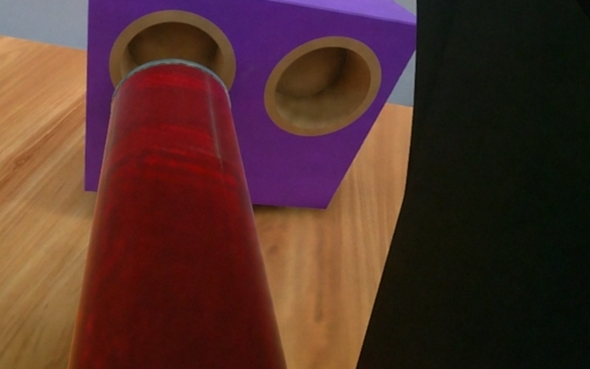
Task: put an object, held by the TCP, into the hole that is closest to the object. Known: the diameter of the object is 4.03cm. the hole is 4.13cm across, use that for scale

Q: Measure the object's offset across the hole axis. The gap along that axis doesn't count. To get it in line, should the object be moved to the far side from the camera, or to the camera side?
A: To the camera side, 0.9 mm.

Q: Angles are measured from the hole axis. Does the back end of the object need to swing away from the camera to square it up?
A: No

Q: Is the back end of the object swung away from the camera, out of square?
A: Yes

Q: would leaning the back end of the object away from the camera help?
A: no

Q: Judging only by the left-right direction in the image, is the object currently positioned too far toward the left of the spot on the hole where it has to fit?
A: Yes

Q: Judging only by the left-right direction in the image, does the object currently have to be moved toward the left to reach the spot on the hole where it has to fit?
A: No

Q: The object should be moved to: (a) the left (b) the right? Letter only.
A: b
